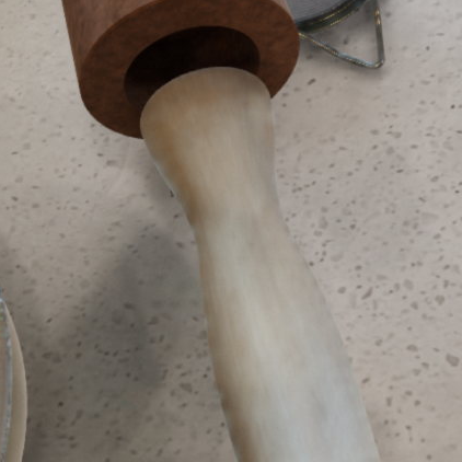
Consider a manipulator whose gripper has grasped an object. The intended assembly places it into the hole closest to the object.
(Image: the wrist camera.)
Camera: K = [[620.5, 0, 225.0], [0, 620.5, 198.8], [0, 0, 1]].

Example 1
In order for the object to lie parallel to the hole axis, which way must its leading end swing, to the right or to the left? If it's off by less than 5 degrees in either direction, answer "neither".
neither
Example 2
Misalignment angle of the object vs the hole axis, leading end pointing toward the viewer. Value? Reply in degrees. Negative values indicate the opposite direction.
-4
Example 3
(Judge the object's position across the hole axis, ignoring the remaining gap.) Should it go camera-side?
Yes.
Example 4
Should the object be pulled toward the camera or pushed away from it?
pulled
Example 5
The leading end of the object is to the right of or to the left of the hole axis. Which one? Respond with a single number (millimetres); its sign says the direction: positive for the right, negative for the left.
0.1
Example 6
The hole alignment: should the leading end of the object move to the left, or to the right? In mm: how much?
0.1 mm left
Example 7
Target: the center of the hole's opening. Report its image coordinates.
(193, 76)
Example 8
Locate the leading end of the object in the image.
(203, 108)
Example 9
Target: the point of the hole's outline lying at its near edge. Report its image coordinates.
(178, 30)
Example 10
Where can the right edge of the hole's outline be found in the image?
(260, 55)
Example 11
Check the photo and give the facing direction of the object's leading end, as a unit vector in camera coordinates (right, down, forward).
[-0.24, -0.83, 0.50]
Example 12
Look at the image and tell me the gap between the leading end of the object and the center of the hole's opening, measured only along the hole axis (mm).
6.9
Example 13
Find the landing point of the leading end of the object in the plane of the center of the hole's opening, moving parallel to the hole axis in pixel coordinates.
(198, 93)
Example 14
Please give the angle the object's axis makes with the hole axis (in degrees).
4
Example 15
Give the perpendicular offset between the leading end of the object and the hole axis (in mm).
9.9
